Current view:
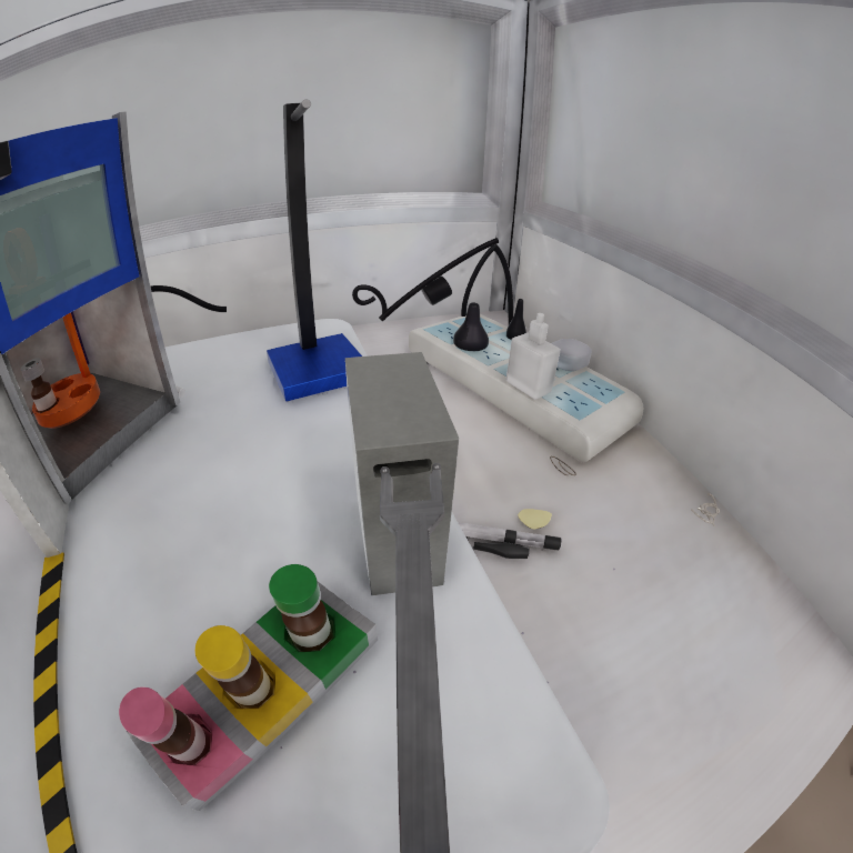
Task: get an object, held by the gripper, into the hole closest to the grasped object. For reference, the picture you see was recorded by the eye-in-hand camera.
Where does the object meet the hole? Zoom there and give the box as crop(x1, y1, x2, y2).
crop(270, 340, 550, 620)
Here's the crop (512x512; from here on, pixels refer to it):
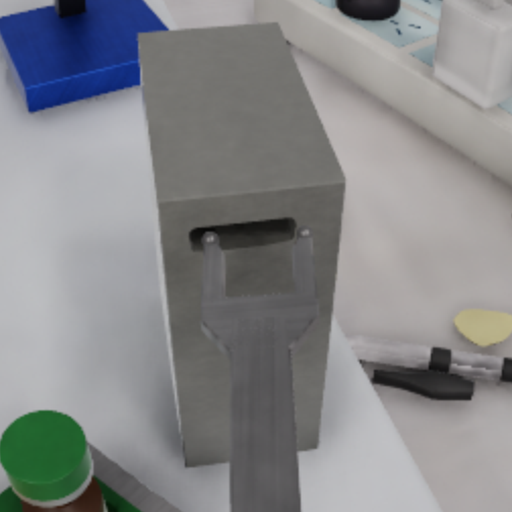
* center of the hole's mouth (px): (242, 235)
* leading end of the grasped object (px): (257, 232)
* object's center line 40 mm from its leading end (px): (264, 455)
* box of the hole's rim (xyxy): [188, 218, 296, 251]
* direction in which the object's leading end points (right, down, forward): [-0.04, -0.60, 0.80]
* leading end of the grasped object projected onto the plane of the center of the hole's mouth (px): (245, 186)
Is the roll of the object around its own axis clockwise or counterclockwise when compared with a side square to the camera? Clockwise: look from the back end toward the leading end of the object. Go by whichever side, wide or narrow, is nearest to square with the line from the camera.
counterclockwise
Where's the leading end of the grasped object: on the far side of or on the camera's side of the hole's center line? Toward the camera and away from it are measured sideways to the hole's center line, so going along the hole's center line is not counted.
camera's side
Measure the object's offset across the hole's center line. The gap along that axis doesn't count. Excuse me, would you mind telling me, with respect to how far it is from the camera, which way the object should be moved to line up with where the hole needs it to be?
Farther from the camera
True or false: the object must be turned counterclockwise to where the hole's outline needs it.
False
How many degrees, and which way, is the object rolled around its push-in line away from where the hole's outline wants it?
5.0° counterclockwise.
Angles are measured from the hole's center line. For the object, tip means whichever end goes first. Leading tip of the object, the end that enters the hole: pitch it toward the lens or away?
Toward the lens
